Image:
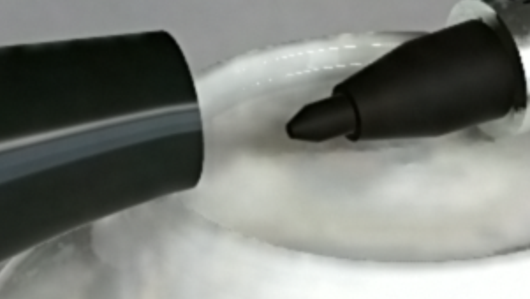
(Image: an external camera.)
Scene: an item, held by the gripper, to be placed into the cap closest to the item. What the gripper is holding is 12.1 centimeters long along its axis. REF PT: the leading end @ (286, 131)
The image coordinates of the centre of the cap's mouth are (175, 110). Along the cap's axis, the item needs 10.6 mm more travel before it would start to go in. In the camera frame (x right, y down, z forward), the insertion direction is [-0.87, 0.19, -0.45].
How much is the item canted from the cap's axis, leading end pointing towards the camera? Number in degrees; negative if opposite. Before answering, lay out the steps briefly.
Leading end at (286, 131)
20 mm back along its center line: (454, 78)
If it were straight, that would be at (463, 98)
The difference has a component of 4.0 px away from the camera
At about 4.31 px/mm, that's 4.0 / 4.31 = 0.9 mm
Its tail end leans asin(0.9 / 20) = 3° that way, so its leading end points towards the camera
Answer: 3
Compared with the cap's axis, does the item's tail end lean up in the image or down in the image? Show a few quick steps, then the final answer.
Leading end at (286, 131)
20 mm back along its center line: (454, 78)
If it were straight, that would be at (463, 98)
The difference has a component of 20.8 px up in the image
At about 9.55 px/mm, that's 20.8 / 9.55 = 2.2 mm
Its tail end leans asin(2.2 / 20) = 6° that way, so its leading end points down in the image
Answer: Up
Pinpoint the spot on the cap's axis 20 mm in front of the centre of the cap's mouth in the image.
(363, 76)
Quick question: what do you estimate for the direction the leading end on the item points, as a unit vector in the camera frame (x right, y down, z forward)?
[-0.83, 0.30, -0.48]
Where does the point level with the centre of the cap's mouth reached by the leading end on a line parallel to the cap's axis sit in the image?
(184, 151)
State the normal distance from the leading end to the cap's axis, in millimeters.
4.1
